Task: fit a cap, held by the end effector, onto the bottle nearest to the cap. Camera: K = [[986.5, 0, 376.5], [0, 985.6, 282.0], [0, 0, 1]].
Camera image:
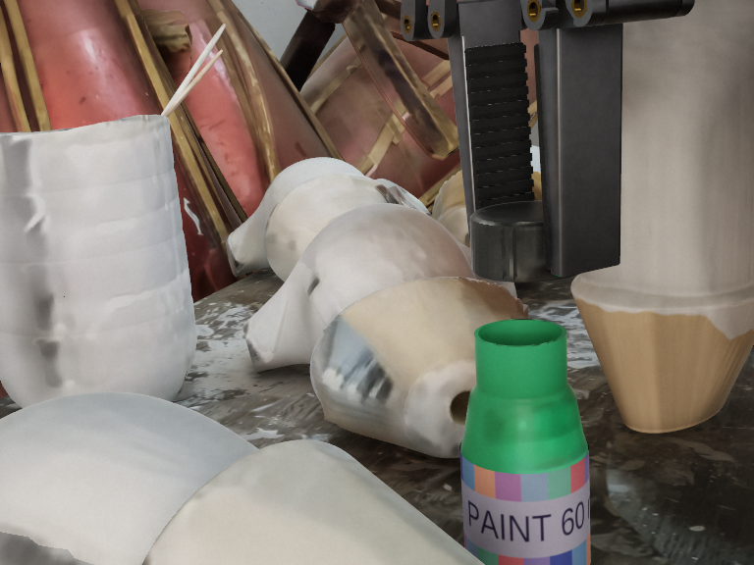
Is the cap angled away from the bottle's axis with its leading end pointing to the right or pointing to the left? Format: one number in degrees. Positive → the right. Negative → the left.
0
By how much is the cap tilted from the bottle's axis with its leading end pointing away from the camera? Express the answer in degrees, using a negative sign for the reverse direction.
0
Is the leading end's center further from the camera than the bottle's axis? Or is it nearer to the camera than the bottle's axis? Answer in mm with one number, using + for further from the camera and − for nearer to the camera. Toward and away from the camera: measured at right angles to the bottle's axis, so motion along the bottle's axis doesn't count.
+4
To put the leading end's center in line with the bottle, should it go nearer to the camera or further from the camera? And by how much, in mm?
nearer, 4 mm
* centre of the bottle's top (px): [520, 332]
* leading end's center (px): [530, 267]
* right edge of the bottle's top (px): [567, 331]
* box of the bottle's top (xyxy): [474, 318, 566, 347]
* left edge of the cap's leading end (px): [471, 269]
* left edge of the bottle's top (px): [473, 333]
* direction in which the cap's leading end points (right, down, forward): [0.08, 0.96, 0.25]
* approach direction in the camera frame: [0.07, 0.97, 0.25]
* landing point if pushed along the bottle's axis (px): [532, 328]
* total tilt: 1 degree
